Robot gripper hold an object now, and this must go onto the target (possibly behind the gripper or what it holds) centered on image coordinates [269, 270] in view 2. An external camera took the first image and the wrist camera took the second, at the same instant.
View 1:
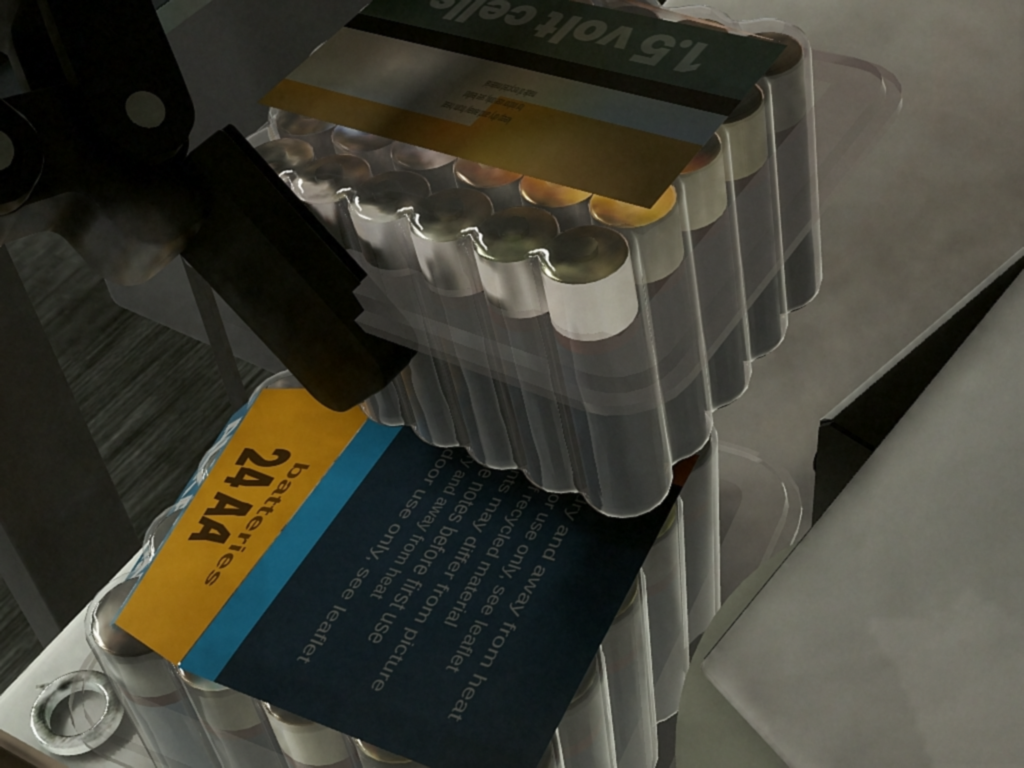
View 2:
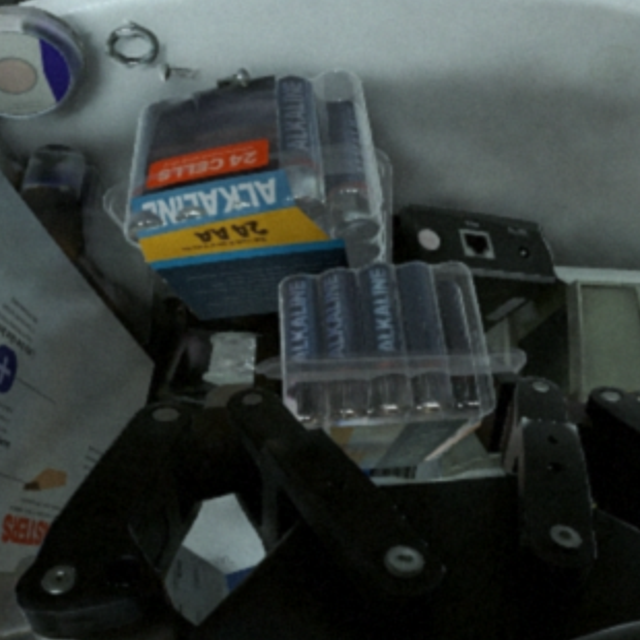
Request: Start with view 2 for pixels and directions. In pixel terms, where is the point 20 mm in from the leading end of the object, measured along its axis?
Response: [371, 372]
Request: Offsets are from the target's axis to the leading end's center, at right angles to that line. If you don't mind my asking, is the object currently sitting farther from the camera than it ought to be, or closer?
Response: farther
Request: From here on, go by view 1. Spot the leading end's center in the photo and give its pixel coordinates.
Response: [551, 331]
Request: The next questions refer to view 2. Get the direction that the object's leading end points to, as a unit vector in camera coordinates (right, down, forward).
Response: [-0.04, -0.93, 0.37]
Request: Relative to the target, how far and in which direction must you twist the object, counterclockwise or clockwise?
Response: Twist it 9° counterclockwise.
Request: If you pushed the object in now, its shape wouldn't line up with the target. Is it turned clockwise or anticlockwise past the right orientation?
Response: It's turned clockwise past it.
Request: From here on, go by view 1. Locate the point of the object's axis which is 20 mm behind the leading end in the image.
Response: [528, 225]
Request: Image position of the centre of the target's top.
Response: [407, 513]
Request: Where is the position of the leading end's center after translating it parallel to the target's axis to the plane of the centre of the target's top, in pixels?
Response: [558, 397]
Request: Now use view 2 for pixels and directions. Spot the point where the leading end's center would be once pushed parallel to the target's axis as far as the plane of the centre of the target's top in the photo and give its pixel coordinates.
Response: [361, 275]
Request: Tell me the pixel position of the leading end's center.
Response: [365, 315]
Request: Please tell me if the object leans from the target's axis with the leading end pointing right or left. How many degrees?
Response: 0°
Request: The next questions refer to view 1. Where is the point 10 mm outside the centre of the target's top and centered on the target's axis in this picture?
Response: [396, 469]
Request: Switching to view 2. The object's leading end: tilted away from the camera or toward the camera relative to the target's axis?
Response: away
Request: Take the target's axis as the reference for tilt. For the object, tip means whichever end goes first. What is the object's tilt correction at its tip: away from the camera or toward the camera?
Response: The tip needs 5° toward the camera.
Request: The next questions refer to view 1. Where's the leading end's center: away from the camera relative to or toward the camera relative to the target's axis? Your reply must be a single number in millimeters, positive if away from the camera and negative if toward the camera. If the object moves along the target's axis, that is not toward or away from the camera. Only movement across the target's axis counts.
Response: 17.8
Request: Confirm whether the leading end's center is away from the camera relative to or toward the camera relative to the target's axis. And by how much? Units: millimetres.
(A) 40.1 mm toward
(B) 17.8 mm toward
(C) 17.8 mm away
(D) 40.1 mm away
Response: C
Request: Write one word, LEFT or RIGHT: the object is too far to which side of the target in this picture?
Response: RIGHT
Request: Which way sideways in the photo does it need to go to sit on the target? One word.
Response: left
